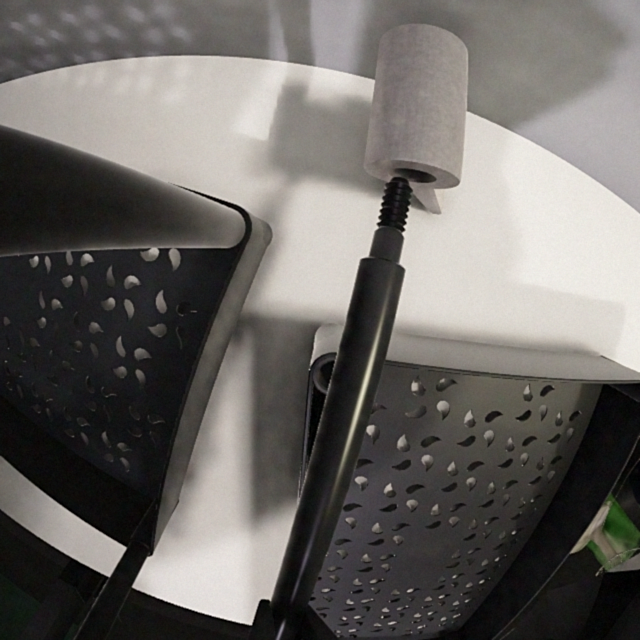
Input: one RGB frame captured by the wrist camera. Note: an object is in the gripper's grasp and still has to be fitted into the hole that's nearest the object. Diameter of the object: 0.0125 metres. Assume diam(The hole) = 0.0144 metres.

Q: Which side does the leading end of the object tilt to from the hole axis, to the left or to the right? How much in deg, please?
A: 3° right

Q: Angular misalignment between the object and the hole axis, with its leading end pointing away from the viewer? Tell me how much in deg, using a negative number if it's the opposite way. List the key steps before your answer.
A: If it were straight, the object would be seen about 76° from end-on
It's seen about 62° from end-on
Its back end leans 76 - 62 = 14° toward the viewer, so its leading end points away from the viewer
Final answer: 14

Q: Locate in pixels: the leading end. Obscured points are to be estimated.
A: (400, 181)

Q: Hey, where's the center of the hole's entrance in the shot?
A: (412, 175)

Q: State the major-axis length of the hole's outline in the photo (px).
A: 50

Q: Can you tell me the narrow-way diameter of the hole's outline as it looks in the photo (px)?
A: 13

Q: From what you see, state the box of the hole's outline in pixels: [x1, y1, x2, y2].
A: [387, 168, 436, 183]

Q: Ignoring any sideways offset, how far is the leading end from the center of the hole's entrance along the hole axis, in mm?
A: 2.7 mm

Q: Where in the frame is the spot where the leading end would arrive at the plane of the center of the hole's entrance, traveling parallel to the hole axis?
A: (401, 172)

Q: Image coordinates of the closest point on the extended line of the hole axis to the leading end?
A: (411, 184)

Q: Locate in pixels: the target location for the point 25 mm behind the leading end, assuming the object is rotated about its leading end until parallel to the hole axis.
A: (387, 266)

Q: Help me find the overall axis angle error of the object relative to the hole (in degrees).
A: 14
